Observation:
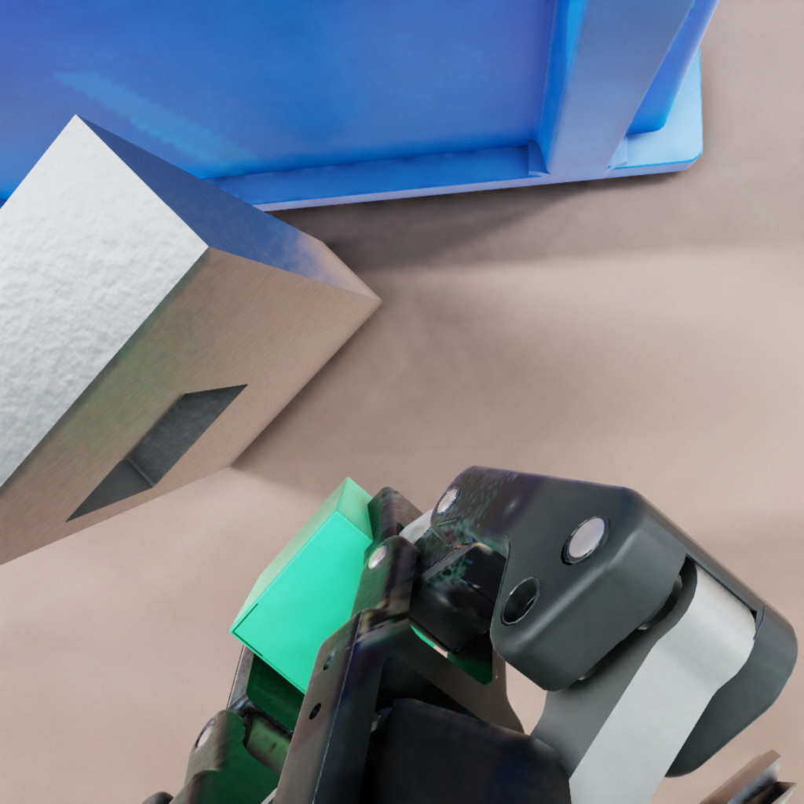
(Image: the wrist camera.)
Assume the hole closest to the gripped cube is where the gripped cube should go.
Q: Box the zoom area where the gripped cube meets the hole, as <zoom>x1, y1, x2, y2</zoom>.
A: <zoom>20, 310, 460, 750</zoom>
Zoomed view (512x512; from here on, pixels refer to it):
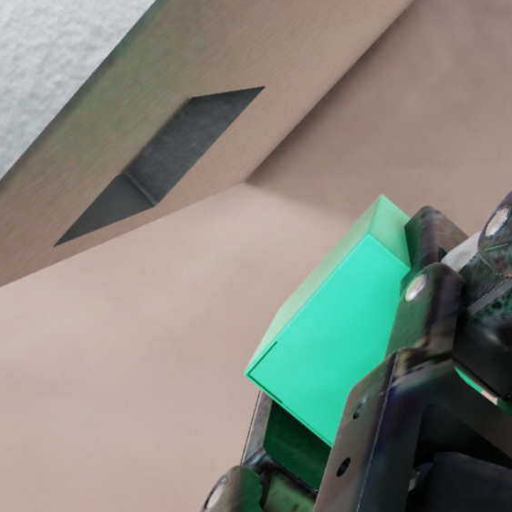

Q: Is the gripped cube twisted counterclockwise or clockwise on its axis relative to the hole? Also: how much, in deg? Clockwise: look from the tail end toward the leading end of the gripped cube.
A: clockwise, 6°

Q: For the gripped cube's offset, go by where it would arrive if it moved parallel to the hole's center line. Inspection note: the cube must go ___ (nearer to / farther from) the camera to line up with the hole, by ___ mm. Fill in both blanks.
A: Nearer to, 3.1 mm

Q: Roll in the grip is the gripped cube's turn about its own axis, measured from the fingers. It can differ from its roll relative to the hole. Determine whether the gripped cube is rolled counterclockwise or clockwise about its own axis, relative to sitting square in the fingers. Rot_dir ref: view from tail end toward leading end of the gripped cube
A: clockwise

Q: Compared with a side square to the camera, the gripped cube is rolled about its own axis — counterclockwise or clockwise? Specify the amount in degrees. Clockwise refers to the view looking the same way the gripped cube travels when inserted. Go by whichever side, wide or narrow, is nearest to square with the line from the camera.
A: counterclockwise, 18°

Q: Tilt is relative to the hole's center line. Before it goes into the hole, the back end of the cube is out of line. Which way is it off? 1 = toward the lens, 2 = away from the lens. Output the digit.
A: 2

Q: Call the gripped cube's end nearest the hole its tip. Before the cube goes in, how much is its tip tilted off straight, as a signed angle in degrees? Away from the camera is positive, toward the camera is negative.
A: -6°

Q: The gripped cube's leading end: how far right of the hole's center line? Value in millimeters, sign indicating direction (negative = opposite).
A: 5.0

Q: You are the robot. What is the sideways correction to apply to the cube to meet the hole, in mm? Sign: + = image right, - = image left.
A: -5.0 mm
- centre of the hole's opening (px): (168,159)
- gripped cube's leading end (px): (318,275)
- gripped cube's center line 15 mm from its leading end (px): (374,322)
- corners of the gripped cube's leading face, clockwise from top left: (381,192), (368,232), (241,375), (278,309)
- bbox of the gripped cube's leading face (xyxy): [241, 192, 381, 375]
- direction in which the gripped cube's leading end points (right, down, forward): [-0.75, -0.66, -0.07]
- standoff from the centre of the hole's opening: 37.1 mm
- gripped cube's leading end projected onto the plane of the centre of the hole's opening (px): (190,144)
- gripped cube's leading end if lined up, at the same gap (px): (299,293)
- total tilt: 8°
